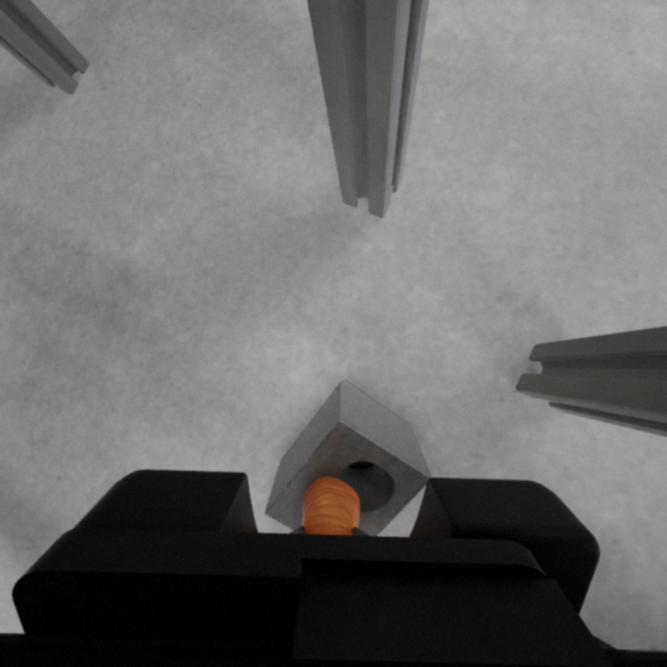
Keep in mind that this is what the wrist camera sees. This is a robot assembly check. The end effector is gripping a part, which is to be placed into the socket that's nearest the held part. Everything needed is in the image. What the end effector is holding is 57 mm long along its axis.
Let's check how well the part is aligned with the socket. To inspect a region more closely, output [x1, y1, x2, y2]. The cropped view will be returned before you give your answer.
[270, 400, 470, 600]
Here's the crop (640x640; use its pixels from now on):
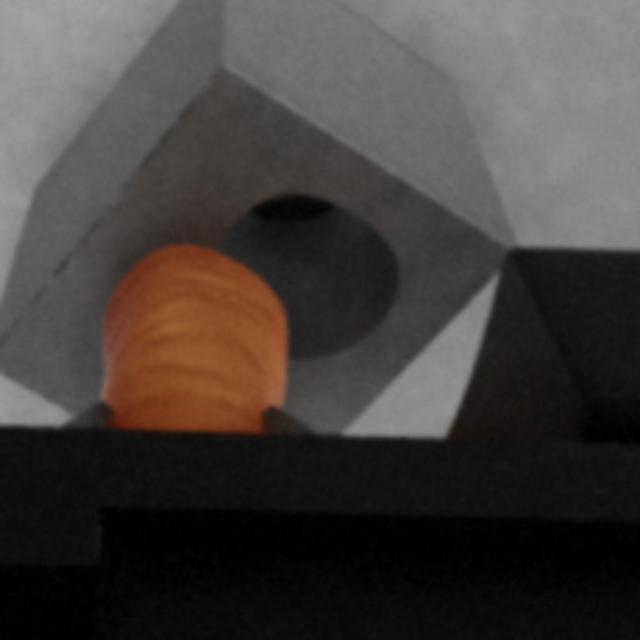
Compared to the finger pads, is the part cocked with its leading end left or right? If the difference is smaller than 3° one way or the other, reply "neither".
neither
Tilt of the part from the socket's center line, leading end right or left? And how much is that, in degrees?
left, 1°
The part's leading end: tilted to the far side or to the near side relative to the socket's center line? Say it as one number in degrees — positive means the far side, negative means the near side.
+5
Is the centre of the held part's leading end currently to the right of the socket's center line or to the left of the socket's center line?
left
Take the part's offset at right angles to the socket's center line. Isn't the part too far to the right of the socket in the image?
No
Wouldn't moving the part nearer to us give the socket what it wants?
Yes
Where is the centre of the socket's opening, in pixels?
(298, 279)
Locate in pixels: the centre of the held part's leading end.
(191, 323)
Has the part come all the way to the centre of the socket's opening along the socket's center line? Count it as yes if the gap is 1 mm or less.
yes
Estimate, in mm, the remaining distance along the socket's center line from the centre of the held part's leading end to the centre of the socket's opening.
1 mm
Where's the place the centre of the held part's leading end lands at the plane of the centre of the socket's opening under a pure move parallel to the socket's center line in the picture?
(191, 318)
